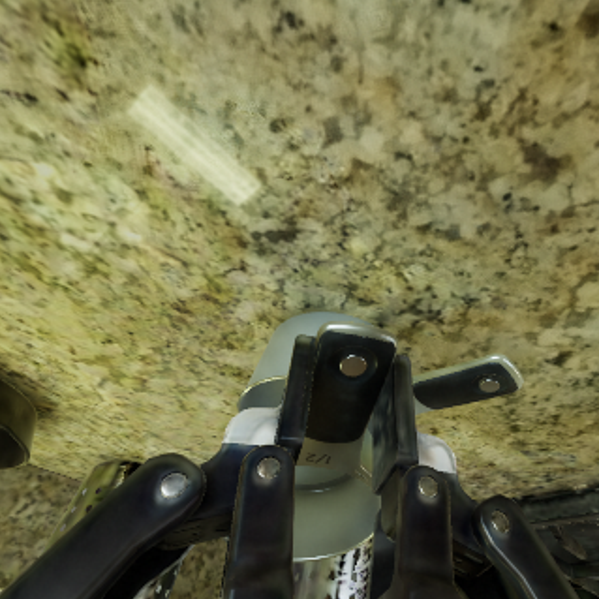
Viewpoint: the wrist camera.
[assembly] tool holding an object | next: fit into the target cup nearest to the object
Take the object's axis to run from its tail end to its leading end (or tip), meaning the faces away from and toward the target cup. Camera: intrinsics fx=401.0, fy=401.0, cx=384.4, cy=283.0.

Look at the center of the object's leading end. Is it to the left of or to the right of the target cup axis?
Left
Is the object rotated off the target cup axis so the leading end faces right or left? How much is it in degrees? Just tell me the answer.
Left, 6°
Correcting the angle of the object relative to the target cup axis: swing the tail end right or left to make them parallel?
Left
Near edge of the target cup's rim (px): x=329, y=380
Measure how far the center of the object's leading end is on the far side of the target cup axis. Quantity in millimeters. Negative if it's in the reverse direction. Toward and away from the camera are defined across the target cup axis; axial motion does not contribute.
-2
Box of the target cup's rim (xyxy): [239, 378, 398, 457]
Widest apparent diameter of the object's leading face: 135 px
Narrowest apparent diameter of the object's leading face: 88 px
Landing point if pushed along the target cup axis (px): x=313, y=420
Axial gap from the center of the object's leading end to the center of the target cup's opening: 15 mm
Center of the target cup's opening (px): x=319, y=423
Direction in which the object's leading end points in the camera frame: [-0.08, -0.51, 0.86]
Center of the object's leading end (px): x=307, y=448
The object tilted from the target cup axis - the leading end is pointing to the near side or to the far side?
Far side
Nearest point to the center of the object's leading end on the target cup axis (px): x=313, y=451
